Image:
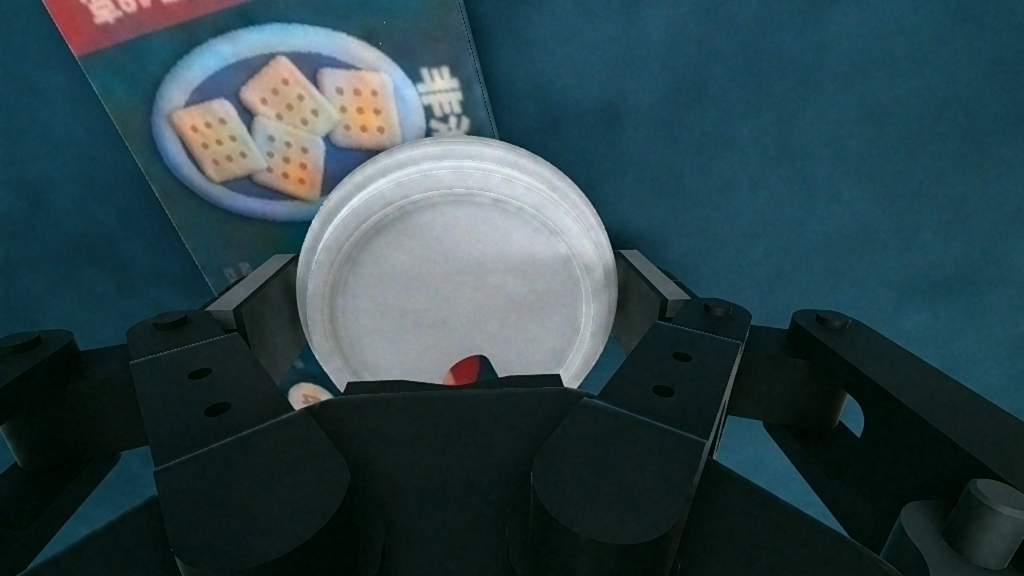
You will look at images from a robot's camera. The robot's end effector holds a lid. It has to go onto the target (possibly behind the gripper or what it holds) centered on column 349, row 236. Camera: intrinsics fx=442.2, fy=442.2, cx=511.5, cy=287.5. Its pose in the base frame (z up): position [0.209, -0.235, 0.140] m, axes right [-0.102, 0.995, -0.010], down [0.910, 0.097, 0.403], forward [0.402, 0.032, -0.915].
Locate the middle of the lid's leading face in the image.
(463, 298)

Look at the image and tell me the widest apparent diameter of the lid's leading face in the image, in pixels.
314

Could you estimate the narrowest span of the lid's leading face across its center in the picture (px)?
287

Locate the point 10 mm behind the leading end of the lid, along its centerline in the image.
(462, 314)

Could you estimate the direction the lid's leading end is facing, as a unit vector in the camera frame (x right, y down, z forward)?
[-0.09, -0.38, 0.92]

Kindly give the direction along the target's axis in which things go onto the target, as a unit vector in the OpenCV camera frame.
[0.01, -0.40, 0.92]

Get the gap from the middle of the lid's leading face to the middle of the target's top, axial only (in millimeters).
14

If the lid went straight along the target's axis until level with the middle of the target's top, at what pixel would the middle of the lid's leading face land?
(468, 278)

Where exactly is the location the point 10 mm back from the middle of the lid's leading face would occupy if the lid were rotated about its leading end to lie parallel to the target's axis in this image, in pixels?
(458, 315)

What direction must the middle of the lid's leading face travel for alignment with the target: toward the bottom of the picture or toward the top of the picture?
up

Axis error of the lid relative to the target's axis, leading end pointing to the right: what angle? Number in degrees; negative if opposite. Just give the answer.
-6

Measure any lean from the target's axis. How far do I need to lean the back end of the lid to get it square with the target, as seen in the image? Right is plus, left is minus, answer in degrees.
-6°

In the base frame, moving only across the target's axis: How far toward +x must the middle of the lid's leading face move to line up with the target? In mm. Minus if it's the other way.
-9

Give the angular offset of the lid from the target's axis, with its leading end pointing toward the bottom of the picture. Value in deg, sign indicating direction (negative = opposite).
1

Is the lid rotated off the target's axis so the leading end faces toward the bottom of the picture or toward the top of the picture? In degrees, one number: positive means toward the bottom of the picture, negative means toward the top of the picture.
1

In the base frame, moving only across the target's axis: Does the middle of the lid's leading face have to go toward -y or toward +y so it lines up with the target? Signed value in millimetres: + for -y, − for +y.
35

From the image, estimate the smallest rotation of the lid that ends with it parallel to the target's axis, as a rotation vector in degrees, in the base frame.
[6, 2, 0]

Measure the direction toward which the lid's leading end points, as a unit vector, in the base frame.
[0.03, -0.10, -0.99]

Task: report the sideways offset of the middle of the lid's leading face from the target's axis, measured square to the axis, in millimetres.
36
